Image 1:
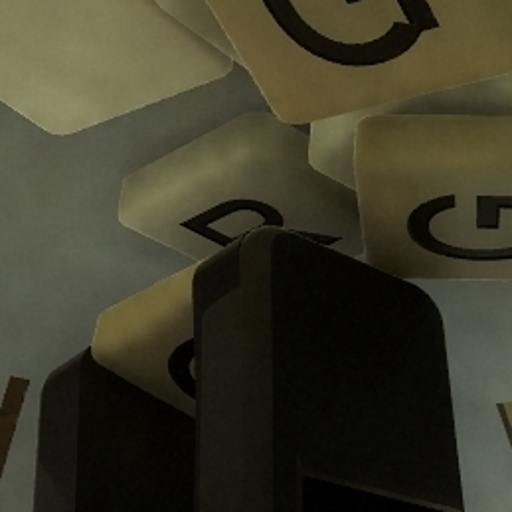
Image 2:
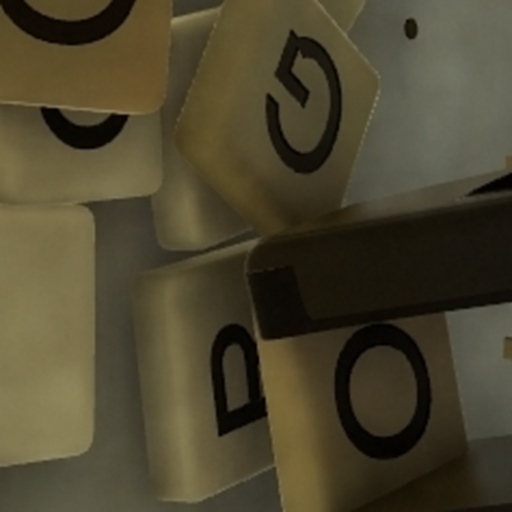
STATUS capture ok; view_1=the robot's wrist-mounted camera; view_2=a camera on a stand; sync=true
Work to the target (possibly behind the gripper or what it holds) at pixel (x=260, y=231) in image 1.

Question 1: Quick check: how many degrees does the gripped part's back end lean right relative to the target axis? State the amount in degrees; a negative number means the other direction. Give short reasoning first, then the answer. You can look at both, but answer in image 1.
Leading end at (246, 330)
10 mm back along its center line: (232, 430)
If it were straight, that would be at (234, 442)
The difference has a component of 3.1 px left
At about 12.36 px/mm, that's 3.1 / 12.36 = 0.3 mm
Its back end leans asin(0.3 / 10) = 2° that way, so its leading end points right
Final answer: -2
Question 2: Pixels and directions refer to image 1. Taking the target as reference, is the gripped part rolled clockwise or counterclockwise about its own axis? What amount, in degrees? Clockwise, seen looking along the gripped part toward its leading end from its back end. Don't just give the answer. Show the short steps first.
Across its leading end, its midline runs from (170, 272) to (317, 383)
Matched to the target, that would run from (164, 275) to (323, 380)
So it's rolled about 4° clockwise
Final answer: 4° clockwise
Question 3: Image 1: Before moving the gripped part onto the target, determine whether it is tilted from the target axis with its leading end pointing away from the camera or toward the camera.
Away
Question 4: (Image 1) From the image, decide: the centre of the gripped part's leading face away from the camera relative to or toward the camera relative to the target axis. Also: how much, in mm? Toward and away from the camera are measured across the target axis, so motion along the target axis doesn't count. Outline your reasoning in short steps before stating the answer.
Image 1: leading end at (246, 330), target at (260, 231)
Image 2: leading end at (344, 392), target at (250, 365)
Let g be the gap along the axis, d the offset away from image 1's camera, and s the offset to the right in image 1
s ≈ -0.2 mm
In image 1 it looks 8.5 mm out along the axis: 0.88 g + 0.48 d = 8.5
In image 2 it looks 1.9 mm across the axis (down is positive): 0.59 d - 0.8 s = 1.9
Solving: g = 8.1 mm, d = 2.9 mm
Final answer: 2.9 mm away
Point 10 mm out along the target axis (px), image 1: (248, 337)
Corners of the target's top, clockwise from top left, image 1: (107, 222), (253, 149), (413, 241), (266, 299)
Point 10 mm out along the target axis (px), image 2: (350, 369)
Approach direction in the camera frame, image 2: [-0.84, 0.06, 0.54]
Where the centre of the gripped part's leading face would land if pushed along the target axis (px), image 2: (265, 388)
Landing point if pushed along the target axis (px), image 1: (256, 247)
